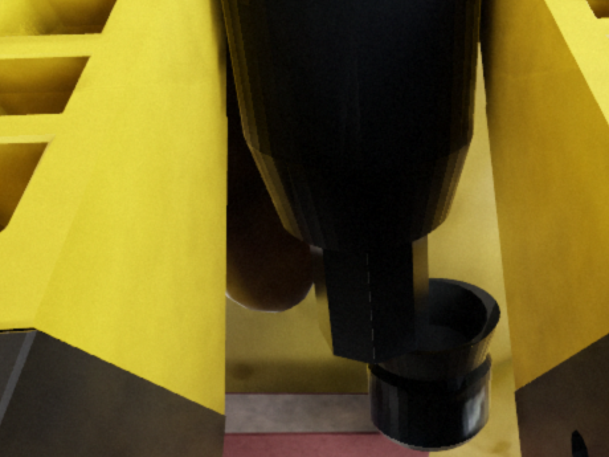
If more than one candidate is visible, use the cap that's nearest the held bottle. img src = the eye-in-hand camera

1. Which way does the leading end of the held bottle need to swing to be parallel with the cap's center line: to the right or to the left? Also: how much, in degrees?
1° left
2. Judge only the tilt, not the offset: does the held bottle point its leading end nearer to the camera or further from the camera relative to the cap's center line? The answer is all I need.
Further
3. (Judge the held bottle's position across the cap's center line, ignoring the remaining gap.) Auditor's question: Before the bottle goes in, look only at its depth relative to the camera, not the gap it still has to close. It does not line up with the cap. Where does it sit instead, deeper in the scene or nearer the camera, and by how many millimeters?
Nearer the camera, 9 mm
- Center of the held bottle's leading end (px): (374, 326)
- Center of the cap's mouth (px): (430, 313)
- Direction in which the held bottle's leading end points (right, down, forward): [0.01, 0.89, 0.45]
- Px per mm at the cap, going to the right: 5.3
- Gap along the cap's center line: 4 mm
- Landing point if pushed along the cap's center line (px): (375, 345)
